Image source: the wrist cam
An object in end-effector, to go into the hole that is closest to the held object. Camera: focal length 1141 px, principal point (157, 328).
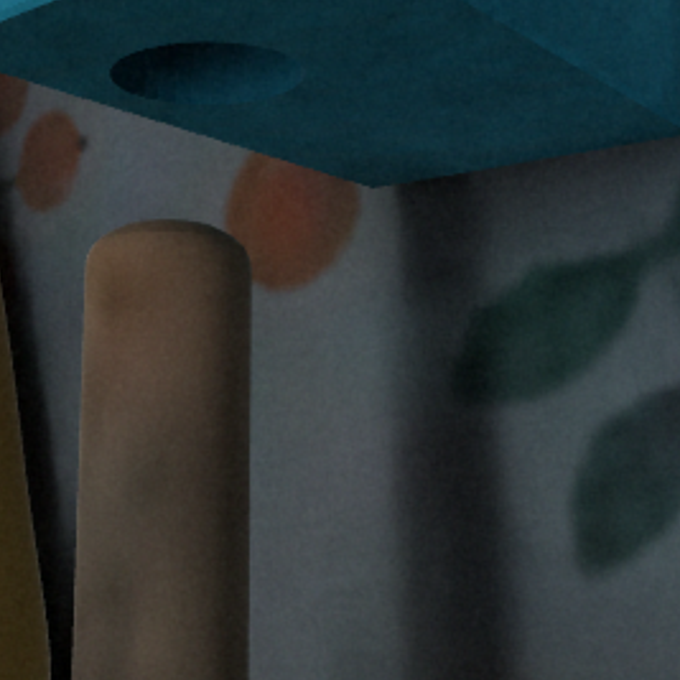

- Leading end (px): (169, 223)
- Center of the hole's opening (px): (206, 76)
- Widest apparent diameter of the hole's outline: 194 px
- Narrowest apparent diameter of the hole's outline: 63 px
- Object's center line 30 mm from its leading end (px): (162, 542)
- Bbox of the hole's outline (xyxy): [110, 41, 304, 104]
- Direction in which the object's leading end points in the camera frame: [0.02, -0.99, 0.17]
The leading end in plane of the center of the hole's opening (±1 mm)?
No
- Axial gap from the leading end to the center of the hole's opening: 12 mm
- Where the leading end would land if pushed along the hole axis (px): (170, 101)
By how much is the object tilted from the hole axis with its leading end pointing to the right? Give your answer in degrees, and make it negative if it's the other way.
0
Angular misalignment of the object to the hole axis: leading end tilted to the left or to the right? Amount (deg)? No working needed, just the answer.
0 degrees
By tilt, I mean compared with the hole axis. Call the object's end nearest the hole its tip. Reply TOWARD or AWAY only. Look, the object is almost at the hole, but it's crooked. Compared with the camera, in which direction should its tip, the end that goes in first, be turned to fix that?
TOWARD
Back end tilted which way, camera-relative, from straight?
Toward the camera.
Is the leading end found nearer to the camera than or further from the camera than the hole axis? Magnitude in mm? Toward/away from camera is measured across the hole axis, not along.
Further, 8 mm
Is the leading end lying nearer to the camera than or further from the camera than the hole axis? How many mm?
Further, 8 mm
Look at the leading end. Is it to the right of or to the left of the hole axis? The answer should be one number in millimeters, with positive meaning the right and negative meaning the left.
-3
